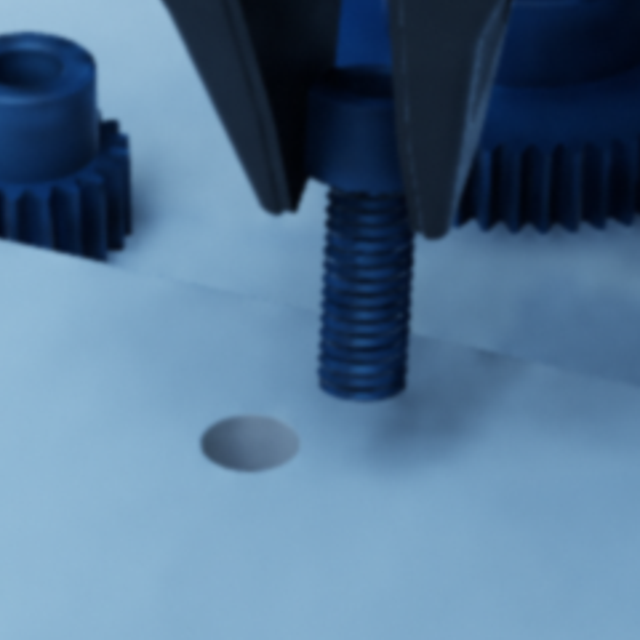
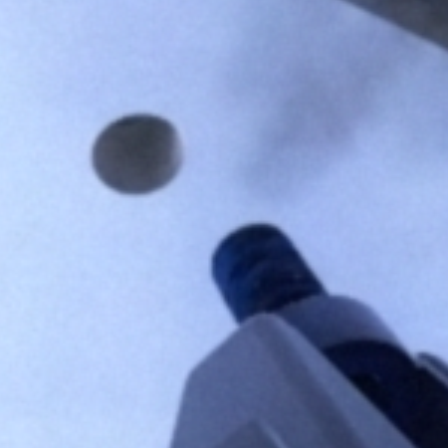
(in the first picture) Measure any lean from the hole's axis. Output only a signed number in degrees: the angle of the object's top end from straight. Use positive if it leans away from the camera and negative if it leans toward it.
11.8

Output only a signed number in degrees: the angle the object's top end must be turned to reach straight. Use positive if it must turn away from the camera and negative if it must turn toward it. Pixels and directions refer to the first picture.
-11.8

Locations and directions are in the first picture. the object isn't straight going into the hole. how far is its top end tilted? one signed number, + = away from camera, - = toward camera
+11.8°

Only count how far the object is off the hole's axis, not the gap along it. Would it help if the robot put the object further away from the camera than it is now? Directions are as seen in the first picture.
Yes

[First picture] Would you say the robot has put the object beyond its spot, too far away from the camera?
No

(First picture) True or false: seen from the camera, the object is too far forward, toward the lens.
True

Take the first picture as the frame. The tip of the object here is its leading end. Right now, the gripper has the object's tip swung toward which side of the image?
Left

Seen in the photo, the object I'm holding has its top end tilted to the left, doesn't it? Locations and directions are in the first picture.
No

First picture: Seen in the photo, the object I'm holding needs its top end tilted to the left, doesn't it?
Yes

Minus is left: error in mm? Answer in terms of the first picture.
10 mm

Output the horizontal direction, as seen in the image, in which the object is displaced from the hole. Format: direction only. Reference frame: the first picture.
right

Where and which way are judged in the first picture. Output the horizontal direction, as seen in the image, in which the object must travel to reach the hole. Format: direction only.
left
